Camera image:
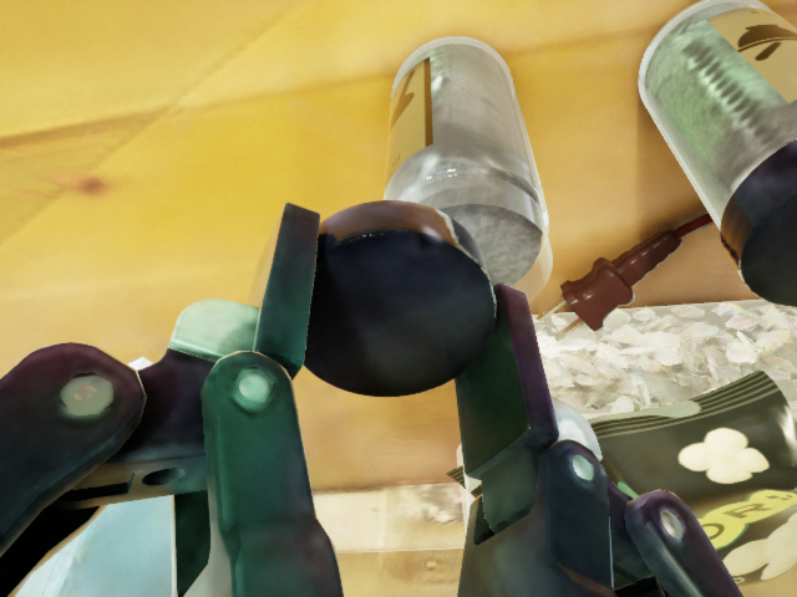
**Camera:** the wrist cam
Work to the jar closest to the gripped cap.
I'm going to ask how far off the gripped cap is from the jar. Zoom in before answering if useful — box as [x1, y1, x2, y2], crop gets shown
[160, 0, 630, 470]
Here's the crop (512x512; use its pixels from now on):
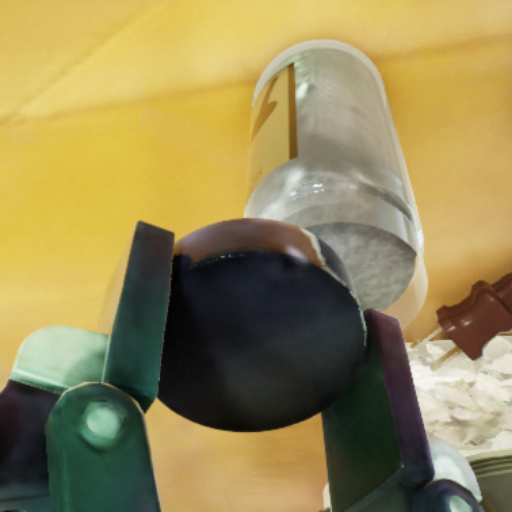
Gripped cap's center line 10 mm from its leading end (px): (250, 344)

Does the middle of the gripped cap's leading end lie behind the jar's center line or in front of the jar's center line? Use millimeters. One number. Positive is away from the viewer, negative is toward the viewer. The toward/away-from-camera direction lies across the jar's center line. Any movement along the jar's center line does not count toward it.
-2.6

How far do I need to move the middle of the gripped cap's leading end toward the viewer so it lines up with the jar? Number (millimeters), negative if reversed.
-2.6
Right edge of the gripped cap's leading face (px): (356, 306)
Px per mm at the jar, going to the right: 4.4

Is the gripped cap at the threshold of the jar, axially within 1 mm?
No
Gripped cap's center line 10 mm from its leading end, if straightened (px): (247, 350)

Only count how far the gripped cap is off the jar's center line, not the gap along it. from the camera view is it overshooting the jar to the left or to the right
to the left

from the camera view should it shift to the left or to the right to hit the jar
to the right

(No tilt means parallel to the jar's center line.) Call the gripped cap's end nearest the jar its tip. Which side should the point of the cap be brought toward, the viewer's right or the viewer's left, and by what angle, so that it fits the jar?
The viewer's right, 5°
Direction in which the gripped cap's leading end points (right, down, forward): [-0.05, -0.60, 0.80]
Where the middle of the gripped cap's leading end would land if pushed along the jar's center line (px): (251, 263)
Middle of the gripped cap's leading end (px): (249, 314)
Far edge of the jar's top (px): (331, 326)

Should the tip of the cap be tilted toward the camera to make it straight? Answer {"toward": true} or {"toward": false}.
{"toward": true}

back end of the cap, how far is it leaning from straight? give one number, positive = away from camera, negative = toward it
-9°
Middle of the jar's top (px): (333, 270)
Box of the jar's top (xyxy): [253, 203, 416, 325]
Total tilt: 10°
